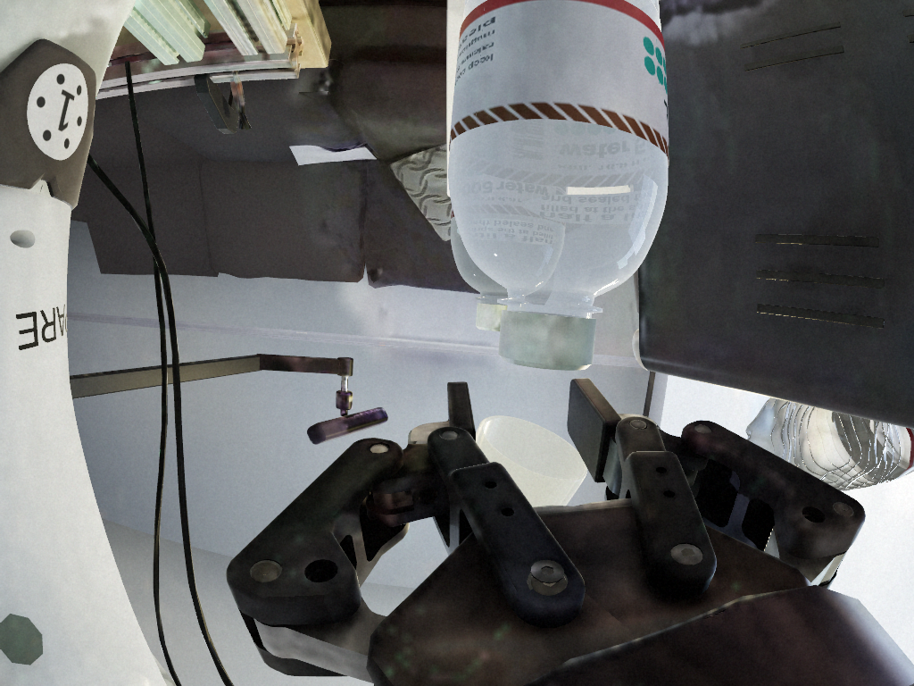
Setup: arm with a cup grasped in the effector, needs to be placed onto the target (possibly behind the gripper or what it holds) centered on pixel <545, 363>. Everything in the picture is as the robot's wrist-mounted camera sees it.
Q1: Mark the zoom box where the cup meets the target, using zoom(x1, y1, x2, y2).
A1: zoom(420, 290, 650, 520)
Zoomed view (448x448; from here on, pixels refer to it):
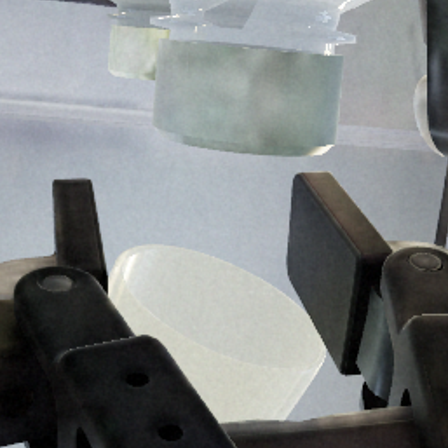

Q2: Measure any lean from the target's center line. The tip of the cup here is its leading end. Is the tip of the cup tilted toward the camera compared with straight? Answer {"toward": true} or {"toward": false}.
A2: {"toward": true}

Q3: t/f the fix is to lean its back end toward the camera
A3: true

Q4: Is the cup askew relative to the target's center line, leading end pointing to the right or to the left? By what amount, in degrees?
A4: right, 18 degrees

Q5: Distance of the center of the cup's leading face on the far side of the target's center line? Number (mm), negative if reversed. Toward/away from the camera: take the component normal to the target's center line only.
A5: 15.8

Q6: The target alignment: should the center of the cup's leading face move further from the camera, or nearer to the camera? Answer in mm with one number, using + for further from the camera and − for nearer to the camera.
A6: -15.8

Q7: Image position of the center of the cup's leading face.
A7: x=223, y=302

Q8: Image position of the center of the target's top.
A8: x=243, y=142

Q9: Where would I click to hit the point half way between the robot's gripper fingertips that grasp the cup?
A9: x=188, y=224

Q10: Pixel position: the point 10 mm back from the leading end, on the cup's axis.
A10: x=199, y=350

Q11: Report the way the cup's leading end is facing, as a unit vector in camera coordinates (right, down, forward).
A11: [0.35, -0.90, -0.26]

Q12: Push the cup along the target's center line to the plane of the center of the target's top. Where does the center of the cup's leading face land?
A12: x=242, y=130

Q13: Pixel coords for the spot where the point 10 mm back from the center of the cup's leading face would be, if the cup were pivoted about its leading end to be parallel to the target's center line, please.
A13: x=216, y=357
